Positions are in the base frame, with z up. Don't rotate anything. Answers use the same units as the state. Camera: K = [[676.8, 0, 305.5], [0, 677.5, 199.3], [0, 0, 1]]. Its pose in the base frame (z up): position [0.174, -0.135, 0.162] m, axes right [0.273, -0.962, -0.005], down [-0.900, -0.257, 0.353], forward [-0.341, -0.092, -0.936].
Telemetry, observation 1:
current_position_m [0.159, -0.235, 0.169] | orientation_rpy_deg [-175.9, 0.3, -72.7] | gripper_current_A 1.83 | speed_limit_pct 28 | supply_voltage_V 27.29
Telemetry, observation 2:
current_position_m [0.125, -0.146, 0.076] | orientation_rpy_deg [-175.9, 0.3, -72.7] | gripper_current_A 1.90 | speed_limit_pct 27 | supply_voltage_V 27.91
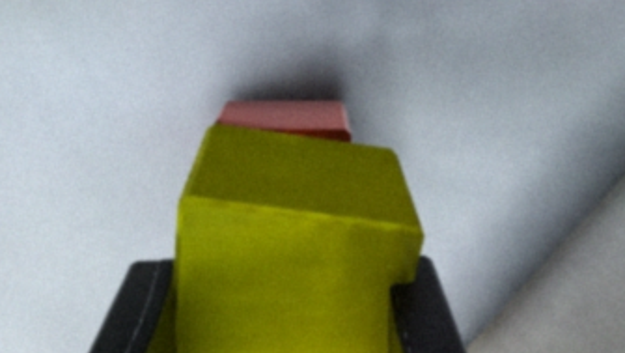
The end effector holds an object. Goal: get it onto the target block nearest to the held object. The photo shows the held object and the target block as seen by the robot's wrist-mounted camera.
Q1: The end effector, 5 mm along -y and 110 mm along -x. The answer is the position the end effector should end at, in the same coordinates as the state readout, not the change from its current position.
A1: [0.015, -0.151, 0.076]
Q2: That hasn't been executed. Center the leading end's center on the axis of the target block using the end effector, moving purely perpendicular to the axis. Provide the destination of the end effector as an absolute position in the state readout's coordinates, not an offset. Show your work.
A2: Now at [0.125, -0.146, 0.076]
Move by [-0.008, 0.001, 0.000]
x: 0.125 - 0.008 = 0.117
y: -0.146 + 0.001 = -0.145
z: 0.076 + 0.000 = 0.076
Answer: [0.117, -0.145, 0.076]
